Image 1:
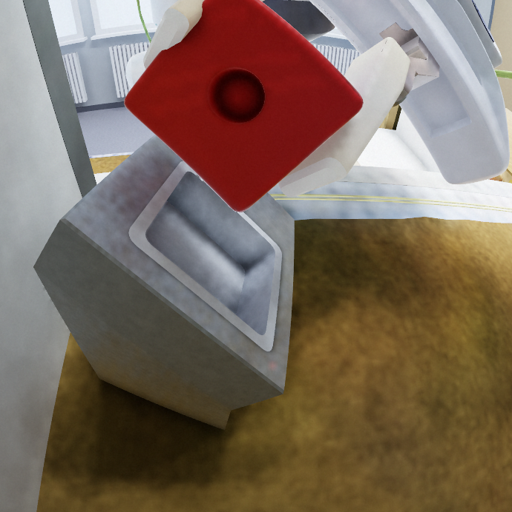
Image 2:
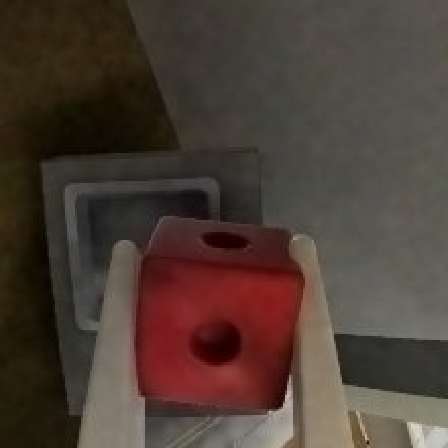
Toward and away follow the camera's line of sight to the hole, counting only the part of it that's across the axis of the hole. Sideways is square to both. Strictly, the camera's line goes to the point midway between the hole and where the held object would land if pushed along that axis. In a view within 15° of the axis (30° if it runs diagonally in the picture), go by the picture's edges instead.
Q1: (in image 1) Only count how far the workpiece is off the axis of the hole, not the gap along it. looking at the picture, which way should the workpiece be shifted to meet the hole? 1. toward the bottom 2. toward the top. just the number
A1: 1
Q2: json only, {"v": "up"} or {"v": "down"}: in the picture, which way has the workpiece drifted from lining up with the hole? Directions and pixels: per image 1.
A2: {"v": "up"}
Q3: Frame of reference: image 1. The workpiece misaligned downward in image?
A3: No
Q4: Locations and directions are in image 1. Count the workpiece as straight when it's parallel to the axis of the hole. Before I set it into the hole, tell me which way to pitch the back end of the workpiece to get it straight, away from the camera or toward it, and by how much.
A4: Toward the camera by 5°
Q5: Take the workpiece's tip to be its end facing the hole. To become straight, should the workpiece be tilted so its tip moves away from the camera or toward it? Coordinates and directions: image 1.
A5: It should be tilted so its tip moves away from the camera.
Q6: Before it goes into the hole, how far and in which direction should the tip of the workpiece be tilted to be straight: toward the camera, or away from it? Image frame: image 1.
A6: 5° away from the camera
